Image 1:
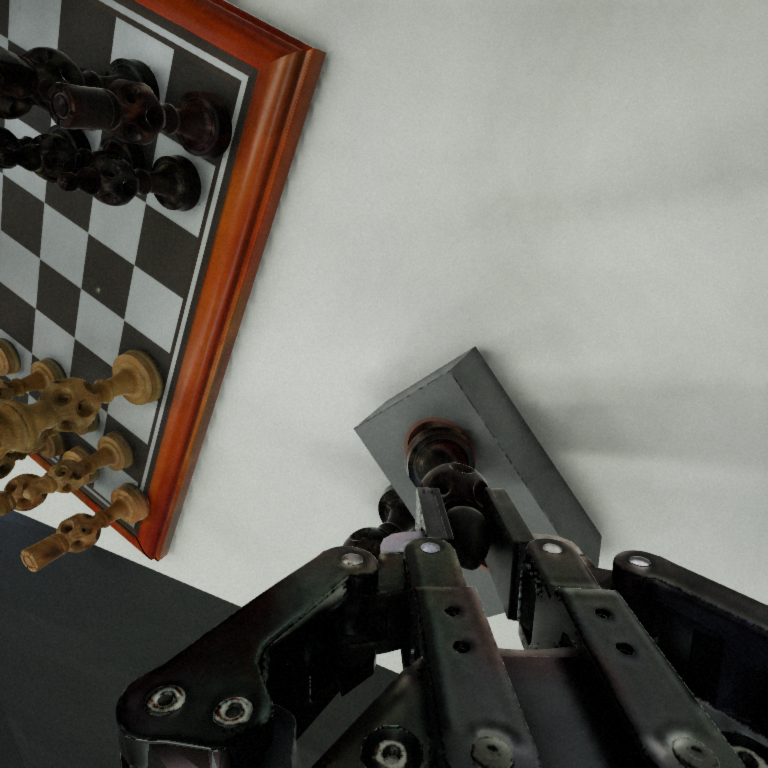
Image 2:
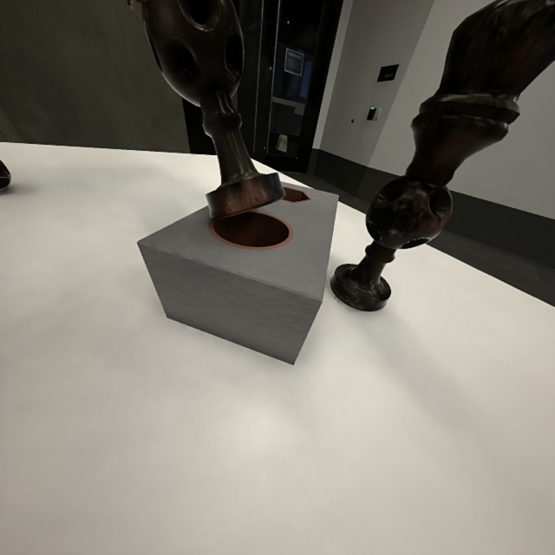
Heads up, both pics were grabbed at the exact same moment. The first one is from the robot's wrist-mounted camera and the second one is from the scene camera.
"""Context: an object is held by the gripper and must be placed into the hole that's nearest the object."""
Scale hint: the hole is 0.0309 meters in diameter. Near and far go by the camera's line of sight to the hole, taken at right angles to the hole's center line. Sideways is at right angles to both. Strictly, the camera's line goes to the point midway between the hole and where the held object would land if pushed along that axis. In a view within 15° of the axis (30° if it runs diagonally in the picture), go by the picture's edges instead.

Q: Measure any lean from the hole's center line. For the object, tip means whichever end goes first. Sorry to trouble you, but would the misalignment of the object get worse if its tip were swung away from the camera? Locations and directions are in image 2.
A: No
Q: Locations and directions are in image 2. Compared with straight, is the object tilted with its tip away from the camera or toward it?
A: It's tilted with its tip toward the camera.
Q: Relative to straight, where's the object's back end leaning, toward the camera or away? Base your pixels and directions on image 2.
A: It's leaning away from the camera.
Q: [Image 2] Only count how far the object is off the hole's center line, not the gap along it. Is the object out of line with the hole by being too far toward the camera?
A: No
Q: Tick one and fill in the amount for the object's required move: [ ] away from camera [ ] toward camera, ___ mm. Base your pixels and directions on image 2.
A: Toward camera, 1.7 mm
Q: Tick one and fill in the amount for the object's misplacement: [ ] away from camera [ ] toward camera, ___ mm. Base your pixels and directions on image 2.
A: Away from camera, 1.7 mm
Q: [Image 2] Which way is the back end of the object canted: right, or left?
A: It's canted left.
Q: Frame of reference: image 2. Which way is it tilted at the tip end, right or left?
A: right
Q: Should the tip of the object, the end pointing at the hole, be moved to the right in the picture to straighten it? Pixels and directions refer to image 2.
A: No
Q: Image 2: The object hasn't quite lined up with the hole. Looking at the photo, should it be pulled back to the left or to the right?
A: It should be pulled back to the right.
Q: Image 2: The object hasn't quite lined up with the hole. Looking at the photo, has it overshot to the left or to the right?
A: It has overshot to the left.
